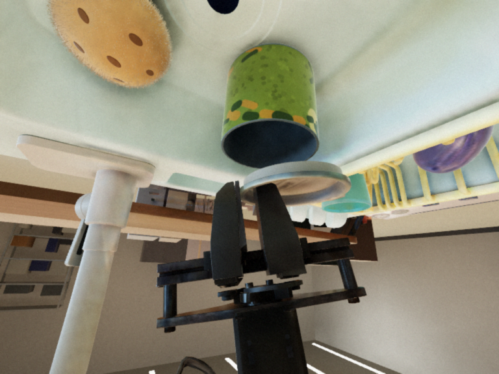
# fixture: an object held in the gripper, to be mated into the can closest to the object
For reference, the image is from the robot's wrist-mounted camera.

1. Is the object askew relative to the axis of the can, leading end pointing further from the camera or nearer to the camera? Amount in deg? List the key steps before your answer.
If it were straight, the object would be seen about 68° from end-on
It's seen about 72° from end-on
Its tail end leans 72 - 68 = 4° further from the camera, so its leading end points nearer to the camera
=> nearer, 4 degrees
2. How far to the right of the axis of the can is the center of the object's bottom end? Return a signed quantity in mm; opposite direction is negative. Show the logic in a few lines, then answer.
Leading end at (291,180), can at (269,149)
Gap along the axis ≈ 22.7 mm
Pushed straight in, it lands at (290,147)
Its miss has a component of 21.7 px to the right
Scale that way ≈ 1.55 px/mm
Offset = 21.7 / 1.55 = 14.0 mm
=> 14.0
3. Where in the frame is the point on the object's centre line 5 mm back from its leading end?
(292,188)
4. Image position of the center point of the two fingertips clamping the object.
(246,187)
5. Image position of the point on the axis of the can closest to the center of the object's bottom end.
(268,181)
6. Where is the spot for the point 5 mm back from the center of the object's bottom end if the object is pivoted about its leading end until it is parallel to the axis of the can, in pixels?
(291,188)
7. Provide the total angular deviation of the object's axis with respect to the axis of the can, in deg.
6 degrees
